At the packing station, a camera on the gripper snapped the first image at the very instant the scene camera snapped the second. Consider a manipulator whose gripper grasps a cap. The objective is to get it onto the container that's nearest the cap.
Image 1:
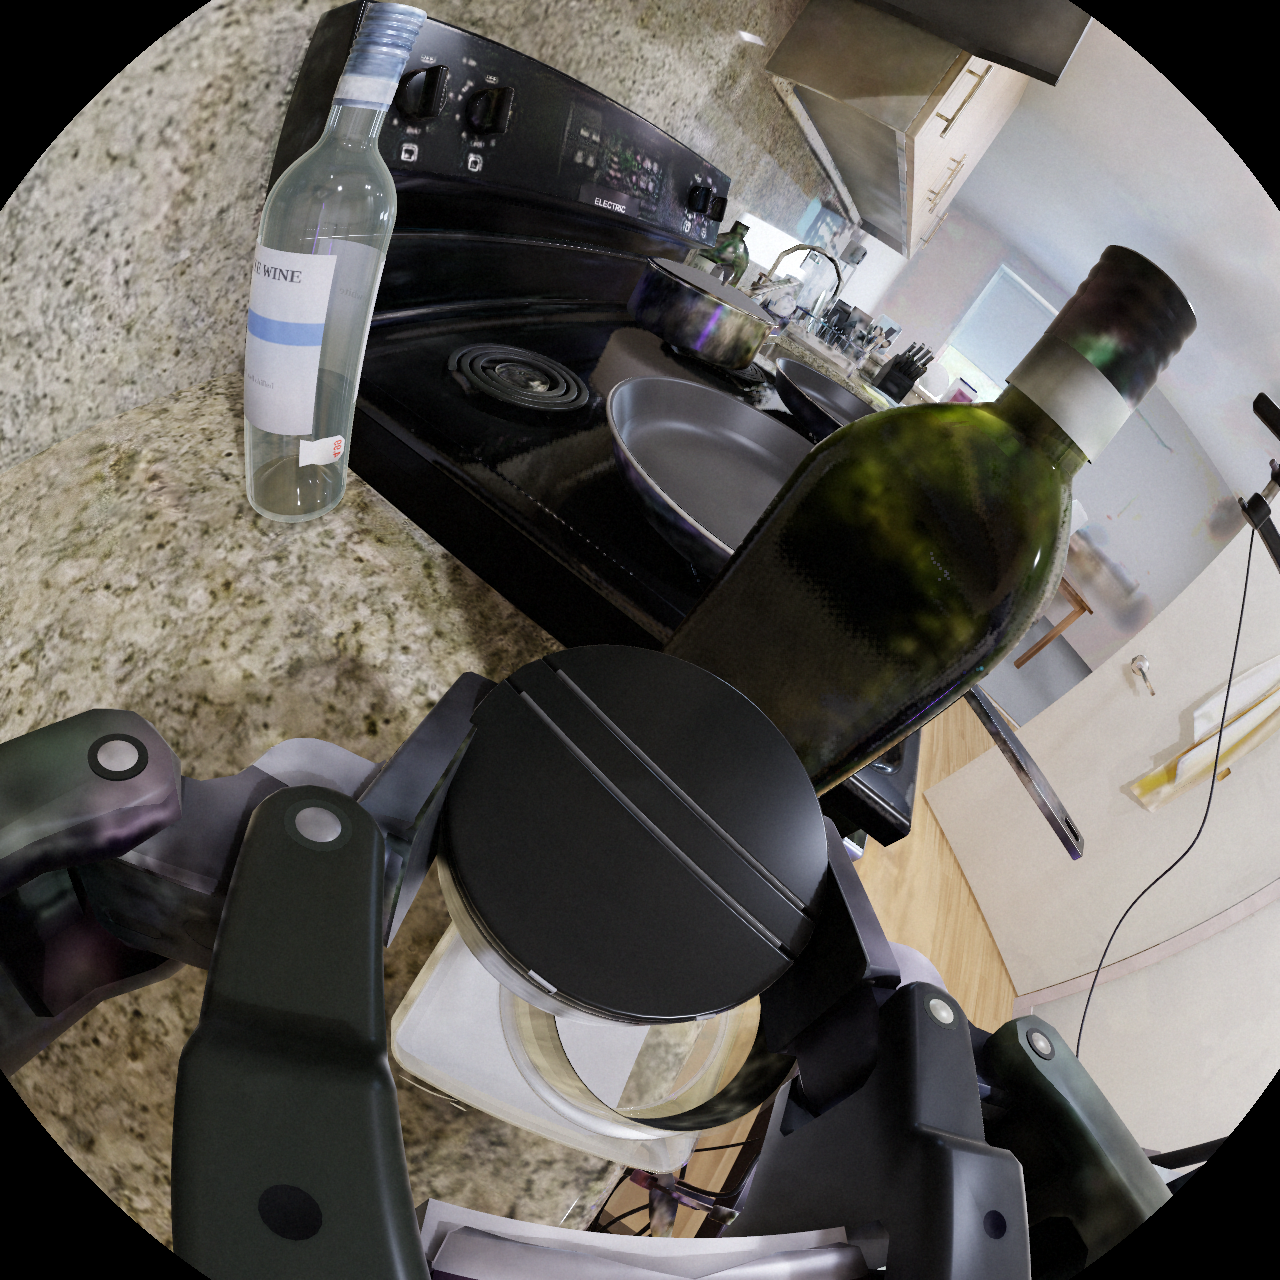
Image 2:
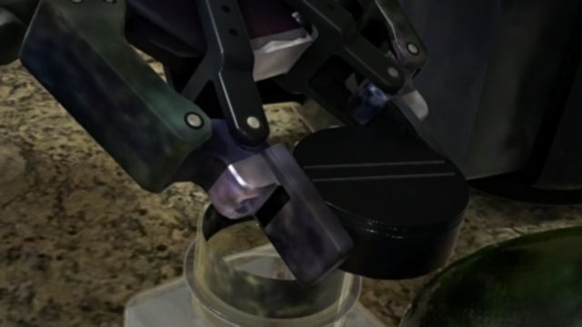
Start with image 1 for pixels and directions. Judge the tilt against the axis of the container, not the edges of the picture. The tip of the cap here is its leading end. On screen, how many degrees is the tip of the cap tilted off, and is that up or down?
2°, down
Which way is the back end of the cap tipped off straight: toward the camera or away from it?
The back end is tipped toward the camera.
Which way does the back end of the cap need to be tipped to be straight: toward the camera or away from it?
The back end needs to be tipped away from the camera.
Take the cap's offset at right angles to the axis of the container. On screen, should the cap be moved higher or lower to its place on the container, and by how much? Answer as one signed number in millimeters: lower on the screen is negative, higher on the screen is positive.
-27 mm
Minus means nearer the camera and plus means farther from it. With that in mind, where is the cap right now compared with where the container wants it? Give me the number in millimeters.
-6 mm
